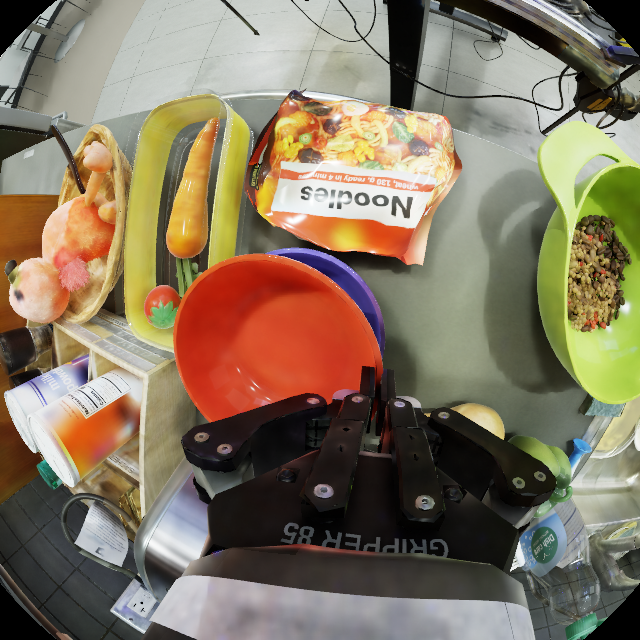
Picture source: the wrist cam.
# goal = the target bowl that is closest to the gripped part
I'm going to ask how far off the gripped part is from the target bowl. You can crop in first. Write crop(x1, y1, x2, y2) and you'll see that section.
crop(100, 180, 430, 510)
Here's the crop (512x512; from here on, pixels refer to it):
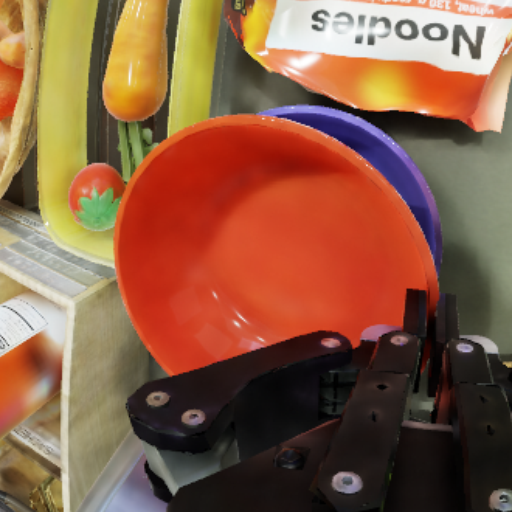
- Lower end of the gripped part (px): (293, 256)
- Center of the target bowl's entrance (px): (302, 245)
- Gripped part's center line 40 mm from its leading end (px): (260, 292)
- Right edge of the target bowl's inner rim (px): (435, 254)
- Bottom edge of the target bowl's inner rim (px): (306, 357)
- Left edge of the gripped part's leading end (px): (210, 248)
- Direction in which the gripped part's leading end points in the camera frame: [0.24, -0.29, 0.93]
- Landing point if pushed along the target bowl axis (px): (302, 246)
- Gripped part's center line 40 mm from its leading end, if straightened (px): (262, 288)
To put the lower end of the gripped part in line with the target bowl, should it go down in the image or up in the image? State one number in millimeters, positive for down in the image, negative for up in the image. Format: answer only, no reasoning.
-0.4
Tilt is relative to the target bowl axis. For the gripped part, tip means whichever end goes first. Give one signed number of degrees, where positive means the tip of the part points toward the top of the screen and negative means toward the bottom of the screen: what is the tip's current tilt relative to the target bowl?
2.5
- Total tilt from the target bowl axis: 2.8 degrees
